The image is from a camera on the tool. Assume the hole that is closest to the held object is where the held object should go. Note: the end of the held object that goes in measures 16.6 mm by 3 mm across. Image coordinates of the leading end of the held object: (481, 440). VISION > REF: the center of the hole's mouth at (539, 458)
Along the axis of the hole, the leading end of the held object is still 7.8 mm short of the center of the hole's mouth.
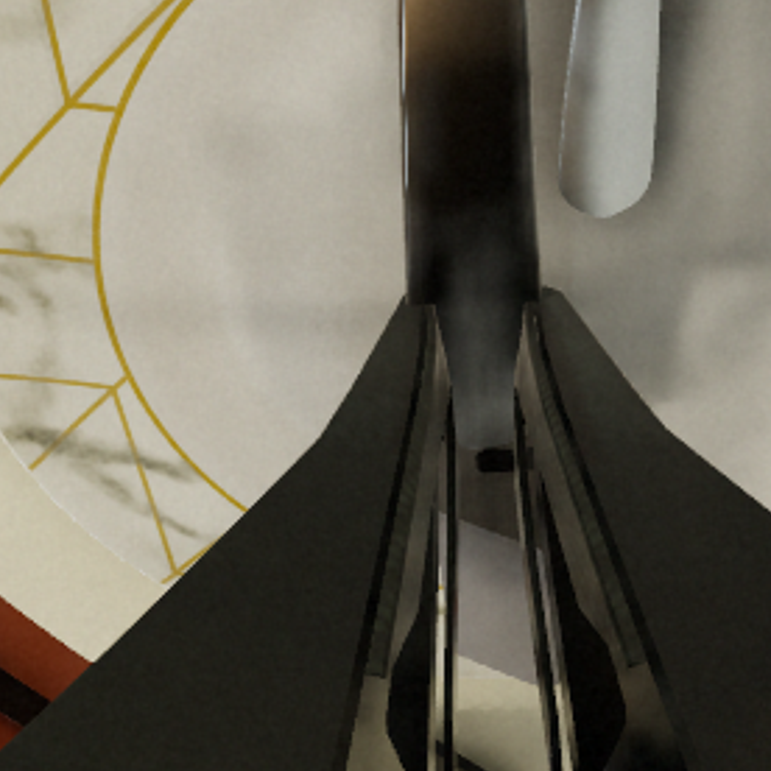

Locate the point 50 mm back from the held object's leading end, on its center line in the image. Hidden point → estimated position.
(464, 108)
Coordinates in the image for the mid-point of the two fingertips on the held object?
(475, 332)
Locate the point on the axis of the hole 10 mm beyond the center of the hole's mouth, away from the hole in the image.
(539, 410)
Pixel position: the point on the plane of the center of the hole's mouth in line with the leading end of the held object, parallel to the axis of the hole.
(483, 477)
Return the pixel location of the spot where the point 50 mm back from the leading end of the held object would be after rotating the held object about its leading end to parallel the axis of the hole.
(461, 99)
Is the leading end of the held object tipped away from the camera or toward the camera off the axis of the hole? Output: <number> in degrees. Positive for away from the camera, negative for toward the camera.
3
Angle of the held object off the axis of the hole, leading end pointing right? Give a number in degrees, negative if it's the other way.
0
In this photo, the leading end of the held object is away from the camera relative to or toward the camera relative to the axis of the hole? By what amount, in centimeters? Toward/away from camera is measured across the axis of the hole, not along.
Toward, 0.35 cm
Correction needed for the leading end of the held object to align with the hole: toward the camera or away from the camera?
Away
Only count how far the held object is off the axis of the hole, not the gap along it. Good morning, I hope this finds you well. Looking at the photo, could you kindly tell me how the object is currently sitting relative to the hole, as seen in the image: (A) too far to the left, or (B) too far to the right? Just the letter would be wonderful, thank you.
A
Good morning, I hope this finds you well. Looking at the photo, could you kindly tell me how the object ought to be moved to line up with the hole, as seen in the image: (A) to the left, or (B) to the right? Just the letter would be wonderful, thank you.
B
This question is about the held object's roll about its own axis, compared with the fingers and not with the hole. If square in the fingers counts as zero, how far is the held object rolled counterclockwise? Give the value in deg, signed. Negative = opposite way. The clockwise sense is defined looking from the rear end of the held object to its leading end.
-1
